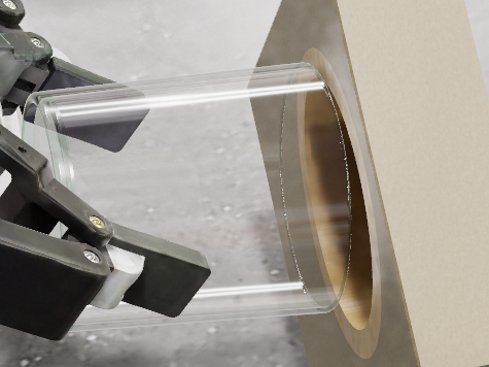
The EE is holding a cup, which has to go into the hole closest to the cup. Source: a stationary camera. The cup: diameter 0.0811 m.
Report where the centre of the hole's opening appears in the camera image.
[337, 204]
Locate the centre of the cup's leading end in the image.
[316, 187]
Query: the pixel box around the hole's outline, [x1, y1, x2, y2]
[304, 77, 372, 329]
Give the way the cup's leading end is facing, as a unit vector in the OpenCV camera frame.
[0.96, -0.10, 0.27]
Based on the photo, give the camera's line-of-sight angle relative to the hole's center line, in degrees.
78
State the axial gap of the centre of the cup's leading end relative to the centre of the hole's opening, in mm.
5.5
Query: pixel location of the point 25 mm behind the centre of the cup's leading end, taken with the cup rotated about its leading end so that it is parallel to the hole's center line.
[241, 200]
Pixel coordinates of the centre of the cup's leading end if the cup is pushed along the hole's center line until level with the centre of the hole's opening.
[333, 184]
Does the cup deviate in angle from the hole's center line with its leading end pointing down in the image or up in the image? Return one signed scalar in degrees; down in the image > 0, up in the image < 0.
4
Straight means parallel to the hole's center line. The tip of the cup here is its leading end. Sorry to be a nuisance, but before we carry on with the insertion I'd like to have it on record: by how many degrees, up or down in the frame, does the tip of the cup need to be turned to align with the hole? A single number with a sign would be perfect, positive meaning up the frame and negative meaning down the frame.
+4°
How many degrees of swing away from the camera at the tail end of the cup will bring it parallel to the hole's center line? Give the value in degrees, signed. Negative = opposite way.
4
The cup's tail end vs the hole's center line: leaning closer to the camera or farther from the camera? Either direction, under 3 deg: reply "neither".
closer
